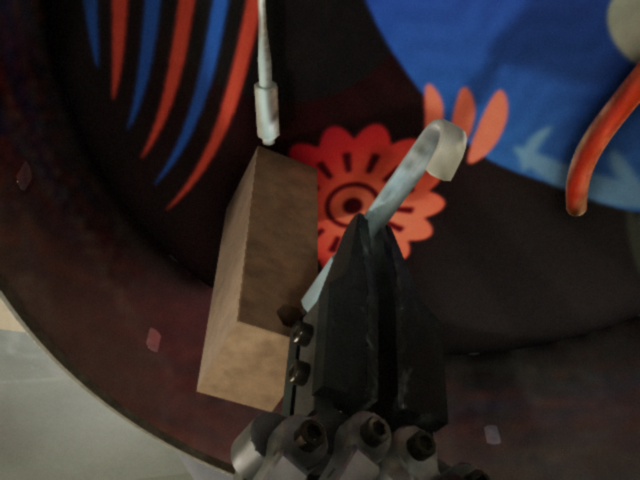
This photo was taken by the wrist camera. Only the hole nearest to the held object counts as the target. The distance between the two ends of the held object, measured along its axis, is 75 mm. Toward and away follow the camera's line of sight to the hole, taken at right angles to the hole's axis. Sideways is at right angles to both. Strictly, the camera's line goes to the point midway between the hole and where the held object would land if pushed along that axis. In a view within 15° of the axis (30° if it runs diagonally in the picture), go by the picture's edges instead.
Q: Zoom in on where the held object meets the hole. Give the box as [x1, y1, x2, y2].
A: [260, 260, 380, 380]
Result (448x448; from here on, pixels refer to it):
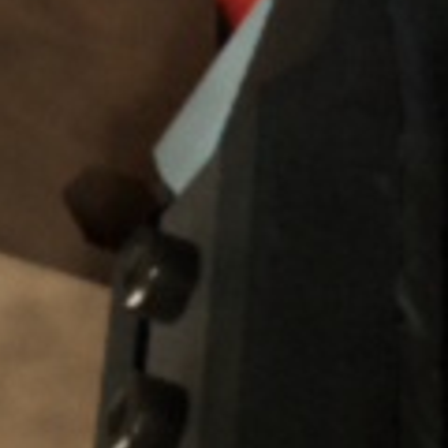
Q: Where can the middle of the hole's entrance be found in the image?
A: [117, 211]
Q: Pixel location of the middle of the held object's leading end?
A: [178, 203]
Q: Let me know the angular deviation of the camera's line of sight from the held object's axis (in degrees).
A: 50°
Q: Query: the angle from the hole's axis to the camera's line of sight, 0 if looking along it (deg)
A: 48°
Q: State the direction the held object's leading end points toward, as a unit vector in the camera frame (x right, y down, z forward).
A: [-0.46, 0.68, 0.57]
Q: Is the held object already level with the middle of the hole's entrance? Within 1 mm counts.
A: Yes
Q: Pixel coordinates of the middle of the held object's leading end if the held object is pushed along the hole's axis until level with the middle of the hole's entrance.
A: [177, 204]
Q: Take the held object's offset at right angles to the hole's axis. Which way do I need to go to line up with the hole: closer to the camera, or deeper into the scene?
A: Closer to the camera.
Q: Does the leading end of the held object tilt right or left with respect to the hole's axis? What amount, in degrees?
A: Left, 1°
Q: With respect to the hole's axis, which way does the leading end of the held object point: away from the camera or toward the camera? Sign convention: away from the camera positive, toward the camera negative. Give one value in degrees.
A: -1
